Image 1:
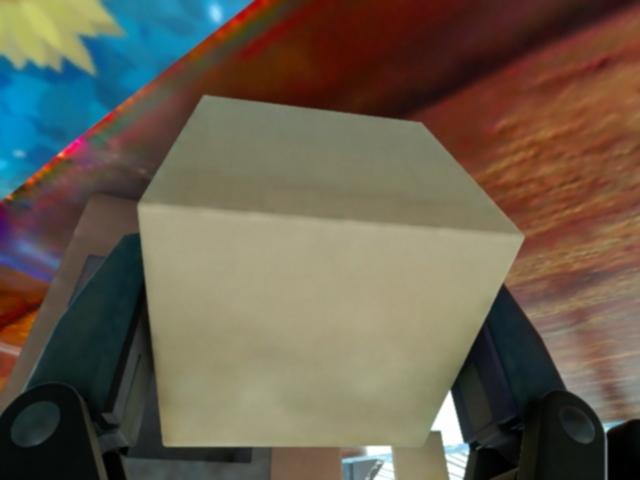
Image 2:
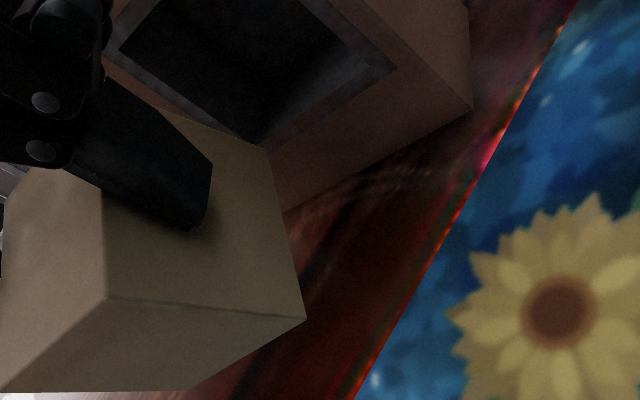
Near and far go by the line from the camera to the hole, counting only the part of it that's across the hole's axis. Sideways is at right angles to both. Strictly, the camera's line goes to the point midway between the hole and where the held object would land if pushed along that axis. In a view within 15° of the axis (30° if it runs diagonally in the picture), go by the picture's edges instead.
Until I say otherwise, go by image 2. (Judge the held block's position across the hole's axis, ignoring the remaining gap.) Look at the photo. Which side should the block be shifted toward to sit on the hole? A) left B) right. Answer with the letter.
B

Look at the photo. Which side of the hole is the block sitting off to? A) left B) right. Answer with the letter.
A

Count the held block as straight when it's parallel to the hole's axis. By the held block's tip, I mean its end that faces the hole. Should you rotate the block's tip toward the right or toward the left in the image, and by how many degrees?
Toward the right, 21.7°

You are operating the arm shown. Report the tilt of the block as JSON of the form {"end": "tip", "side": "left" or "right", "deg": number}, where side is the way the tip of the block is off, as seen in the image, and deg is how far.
{"end": "tip", "side": "left", "deg": 21.7}

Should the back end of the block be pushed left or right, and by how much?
Left, 21.7°

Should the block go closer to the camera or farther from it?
Closer

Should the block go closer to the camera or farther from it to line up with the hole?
Closer
